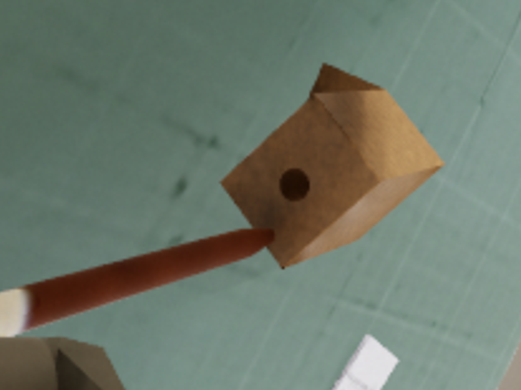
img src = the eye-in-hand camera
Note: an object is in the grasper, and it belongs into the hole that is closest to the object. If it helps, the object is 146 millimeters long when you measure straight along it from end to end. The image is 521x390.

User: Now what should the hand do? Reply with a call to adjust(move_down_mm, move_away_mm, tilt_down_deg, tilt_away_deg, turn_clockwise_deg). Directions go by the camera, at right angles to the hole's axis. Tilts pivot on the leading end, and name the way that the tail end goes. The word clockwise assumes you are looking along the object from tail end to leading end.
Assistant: adjust(-9.7, -9.1, 0, 1, 0)
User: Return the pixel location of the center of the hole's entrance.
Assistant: (294, 184)
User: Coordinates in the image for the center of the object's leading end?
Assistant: (268, 235)
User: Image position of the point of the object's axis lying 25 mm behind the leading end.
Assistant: (216, 252)
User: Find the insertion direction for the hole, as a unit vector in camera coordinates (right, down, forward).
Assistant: [0.37, 0.05, 0.93]
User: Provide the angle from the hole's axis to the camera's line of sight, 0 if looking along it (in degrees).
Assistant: 26.0 deg
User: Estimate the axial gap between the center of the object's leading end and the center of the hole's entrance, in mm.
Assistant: 1.2 mm
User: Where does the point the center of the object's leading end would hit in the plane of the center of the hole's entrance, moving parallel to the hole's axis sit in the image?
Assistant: (271, 235)
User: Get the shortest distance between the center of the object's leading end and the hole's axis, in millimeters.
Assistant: 13.3 mm
